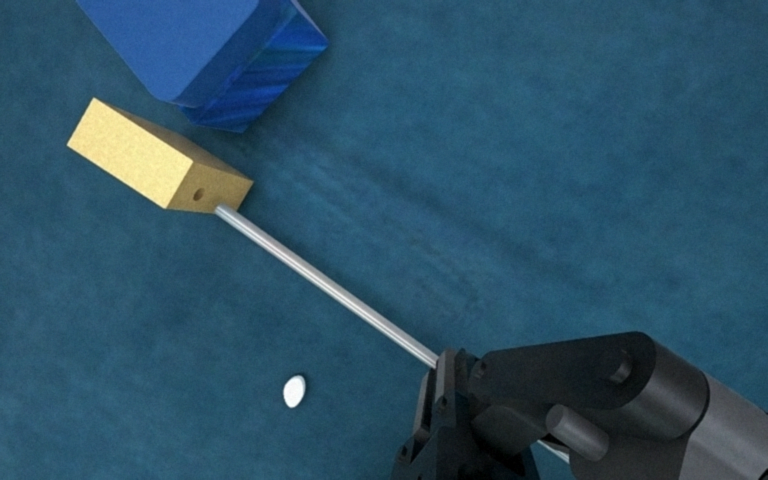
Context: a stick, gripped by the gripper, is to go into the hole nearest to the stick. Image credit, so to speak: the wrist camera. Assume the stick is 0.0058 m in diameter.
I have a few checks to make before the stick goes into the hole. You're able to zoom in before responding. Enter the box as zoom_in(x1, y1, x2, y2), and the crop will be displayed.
zoom_in(170, 160, 270, 260)
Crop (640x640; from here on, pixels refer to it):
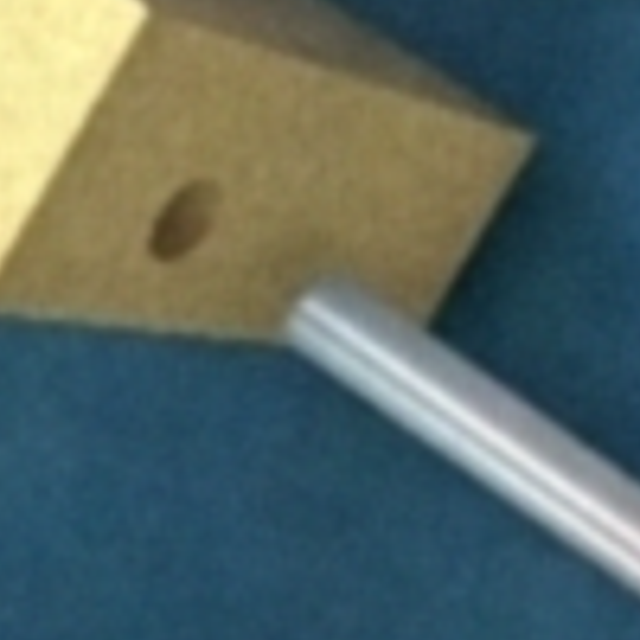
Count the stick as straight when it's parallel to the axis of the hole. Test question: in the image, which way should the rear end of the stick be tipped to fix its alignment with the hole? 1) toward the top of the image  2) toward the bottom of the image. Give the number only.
1
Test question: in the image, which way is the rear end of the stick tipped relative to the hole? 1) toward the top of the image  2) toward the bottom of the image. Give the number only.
2
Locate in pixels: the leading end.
(311, 304)
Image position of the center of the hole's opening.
(187, 219)
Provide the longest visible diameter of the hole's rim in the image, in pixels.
99 px
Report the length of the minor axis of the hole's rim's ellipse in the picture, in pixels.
51 px
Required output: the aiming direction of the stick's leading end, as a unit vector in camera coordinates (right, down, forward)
[-0.82, -0.56, 0.12]
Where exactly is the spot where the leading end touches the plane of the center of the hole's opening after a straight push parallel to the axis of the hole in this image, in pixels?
(191, 227)
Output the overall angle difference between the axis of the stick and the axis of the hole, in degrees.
4°
